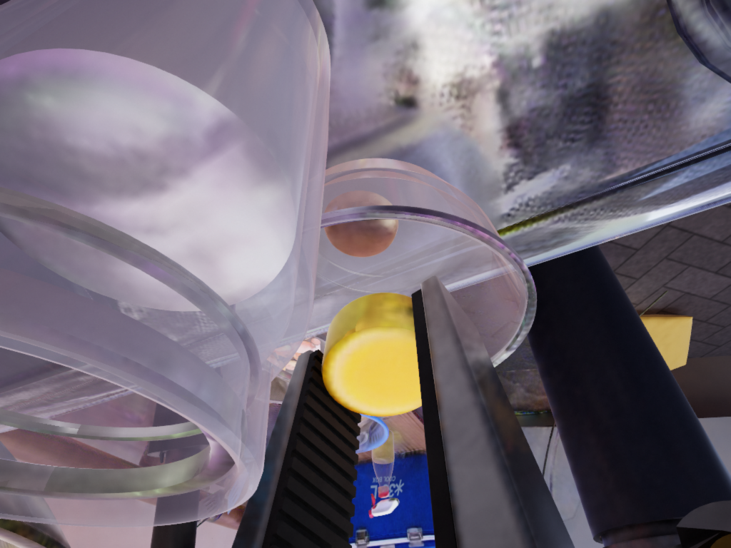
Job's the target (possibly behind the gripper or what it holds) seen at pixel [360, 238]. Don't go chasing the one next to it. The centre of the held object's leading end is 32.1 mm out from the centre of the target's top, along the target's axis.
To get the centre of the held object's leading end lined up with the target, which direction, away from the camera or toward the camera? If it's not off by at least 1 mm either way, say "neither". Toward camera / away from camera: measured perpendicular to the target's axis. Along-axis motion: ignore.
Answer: toward
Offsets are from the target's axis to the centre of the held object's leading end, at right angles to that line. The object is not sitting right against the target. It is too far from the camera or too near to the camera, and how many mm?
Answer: Too far from the camera, by 8.5 mm.
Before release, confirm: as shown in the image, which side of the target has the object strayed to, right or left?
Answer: Right
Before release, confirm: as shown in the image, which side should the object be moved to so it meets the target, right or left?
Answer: Left
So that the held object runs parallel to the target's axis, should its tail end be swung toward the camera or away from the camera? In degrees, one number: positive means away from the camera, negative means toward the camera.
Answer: 15
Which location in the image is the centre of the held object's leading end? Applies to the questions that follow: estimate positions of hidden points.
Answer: (382, 338)
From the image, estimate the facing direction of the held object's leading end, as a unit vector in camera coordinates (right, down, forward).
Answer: [-0.01, -0.53, 0.85]
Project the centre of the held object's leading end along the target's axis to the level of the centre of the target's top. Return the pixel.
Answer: (379, 257)
